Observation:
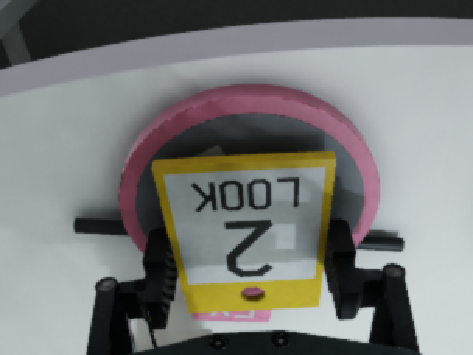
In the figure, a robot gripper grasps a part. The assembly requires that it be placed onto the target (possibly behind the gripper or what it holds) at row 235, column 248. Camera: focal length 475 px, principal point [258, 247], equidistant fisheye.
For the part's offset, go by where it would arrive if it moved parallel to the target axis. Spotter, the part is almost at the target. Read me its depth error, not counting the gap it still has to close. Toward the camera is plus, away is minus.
+6 mm
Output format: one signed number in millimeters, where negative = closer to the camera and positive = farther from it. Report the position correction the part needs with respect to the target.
6
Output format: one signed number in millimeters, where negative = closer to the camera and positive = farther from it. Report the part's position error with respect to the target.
-6
